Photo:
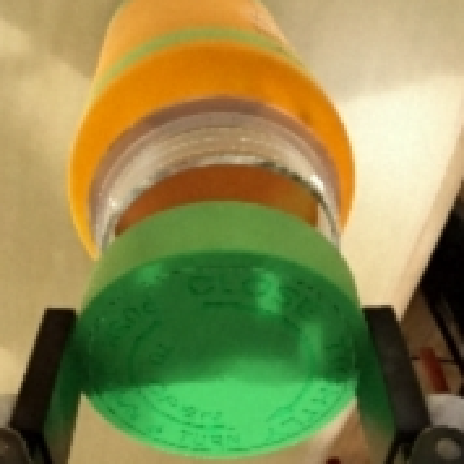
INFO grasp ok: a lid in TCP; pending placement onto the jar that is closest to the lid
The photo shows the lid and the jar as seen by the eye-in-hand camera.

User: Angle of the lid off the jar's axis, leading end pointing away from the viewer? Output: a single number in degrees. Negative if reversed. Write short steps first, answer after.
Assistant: Leading end at (220, 320)
10 mm back along its center line: (220, 347)
If it were straight, that would be at (223, 348)
The difference has a component of 0.4 px toward the viewer
At about 2.9 px/mm, that's 0.4 / 2.9 = 0.1 mm
Its tail end leans asin(0.1 / 10) = 1° that way, so its leading end points away from the viewer
Answer: 1
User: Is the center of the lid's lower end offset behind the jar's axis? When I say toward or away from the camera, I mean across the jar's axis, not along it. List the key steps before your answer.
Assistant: Leading end at (220, 320), jar at (222, 265)
Gap along the axis ≈ 7.2 mm
Pushed straight on, it lands at (218, 302)
Its miss has a component of 35.3 px away from the viewer
Scale that way ≈ 3.01 px/mm
Offset = 35.3 / 3.01 = 11.7 mm
Answer: Yes
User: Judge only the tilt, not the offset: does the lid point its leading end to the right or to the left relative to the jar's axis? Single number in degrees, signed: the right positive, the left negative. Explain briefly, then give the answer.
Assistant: Leading end at (220, 320)
10 mm back along its center line: (220, 347)
If it were straight, that would be at (223, 348)
The difference has a component of 3.1 px to the left
At about 4.17 px/mm, that's 3.1 / 4.17 = 0.7 mm
Its tail end leans asin(0.7 / 10) = 4° that way, so its leading end points to the right
Answer: 4
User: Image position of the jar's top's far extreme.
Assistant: (232, 351)
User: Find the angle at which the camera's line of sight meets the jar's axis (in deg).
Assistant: 37°
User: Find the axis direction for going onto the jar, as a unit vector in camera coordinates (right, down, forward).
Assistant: [-0.02, -0.49, 0.87]
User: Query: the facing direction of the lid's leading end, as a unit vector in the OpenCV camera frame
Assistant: [0.06, -0.49, 0.87]
